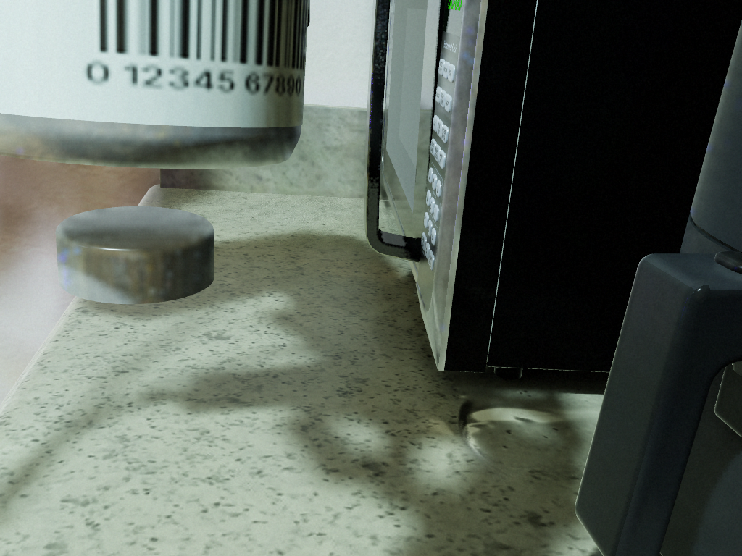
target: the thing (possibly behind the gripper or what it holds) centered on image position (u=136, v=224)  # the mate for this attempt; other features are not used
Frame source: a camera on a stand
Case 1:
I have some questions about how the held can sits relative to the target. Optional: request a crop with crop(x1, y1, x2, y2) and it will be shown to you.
crop(0, 0, 440, 440)
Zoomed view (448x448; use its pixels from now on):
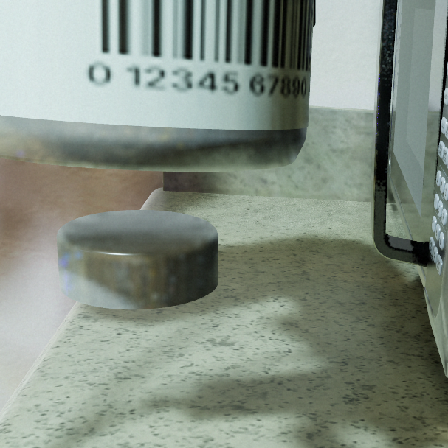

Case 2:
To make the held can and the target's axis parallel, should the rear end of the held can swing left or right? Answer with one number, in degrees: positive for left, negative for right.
1

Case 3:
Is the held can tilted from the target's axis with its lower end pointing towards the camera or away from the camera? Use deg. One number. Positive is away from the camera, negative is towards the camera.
-6

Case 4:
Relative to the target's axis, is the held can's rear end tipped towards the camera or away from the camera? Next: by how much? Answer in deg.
6° away

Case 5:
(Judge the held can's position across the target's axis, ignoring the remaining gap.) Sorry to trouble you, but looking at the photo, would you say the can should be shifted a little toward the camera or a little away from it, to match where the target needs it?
away

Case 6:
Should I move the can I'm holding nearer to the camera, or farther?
I should move it farther.

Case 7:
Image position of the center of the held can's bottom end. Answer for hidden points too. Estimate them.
[139, 153]

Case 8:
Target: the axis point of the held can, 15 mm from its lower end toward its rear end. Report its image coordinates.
[139, 55]

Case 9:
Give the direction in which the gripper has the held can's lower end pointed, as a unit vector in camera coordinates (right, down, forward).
[-0.07, 0.97, 0.24]

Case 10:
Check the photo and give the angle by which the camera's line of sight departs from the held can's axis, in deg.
84

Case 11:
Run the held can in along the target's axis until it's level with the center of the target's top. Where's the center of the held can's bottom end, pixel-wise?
[141, 232]

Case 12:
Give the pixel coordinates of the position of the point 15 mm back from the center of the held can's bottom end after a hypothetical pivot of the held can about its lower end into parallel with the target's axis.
[137, 56]

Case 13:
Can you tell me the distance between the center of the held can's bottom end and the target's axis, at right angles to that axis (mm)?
2.6
